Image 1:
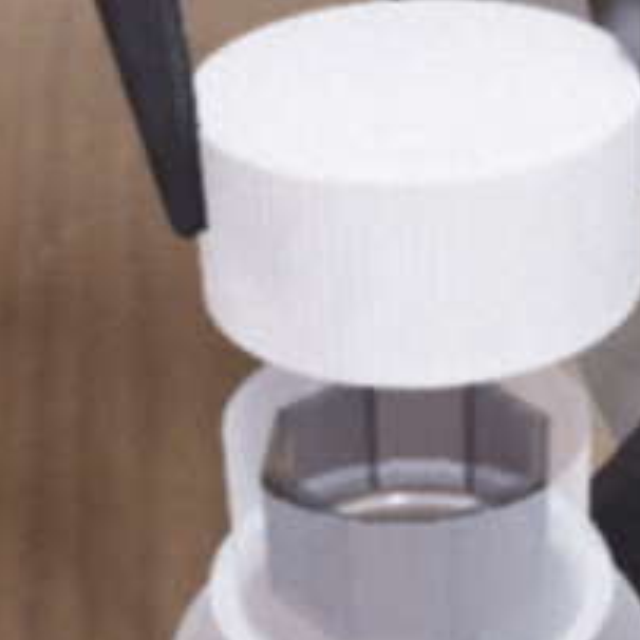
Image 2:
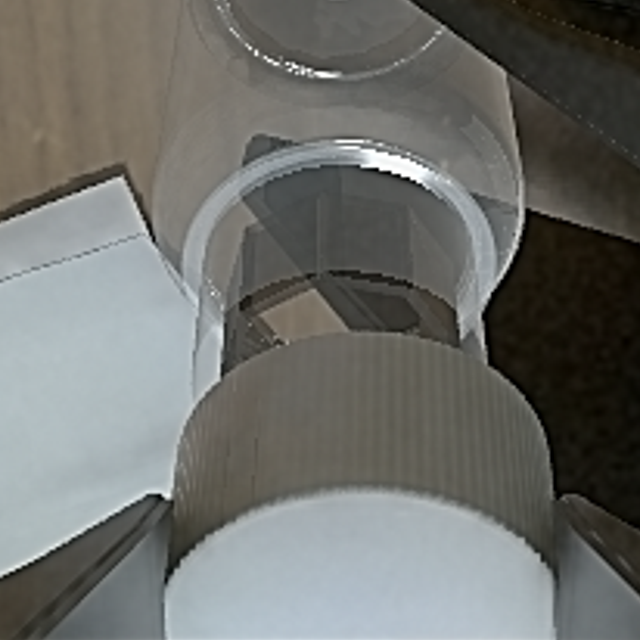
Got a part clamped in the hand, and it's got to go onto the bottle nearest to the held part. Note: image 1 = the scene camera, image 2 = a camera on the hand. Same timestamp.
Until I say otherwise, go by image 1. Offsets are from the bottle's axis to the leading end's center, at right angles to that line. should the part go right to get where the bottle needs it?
no
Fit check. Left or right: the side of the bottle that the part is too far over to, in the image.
Right
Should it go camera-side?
Yes.
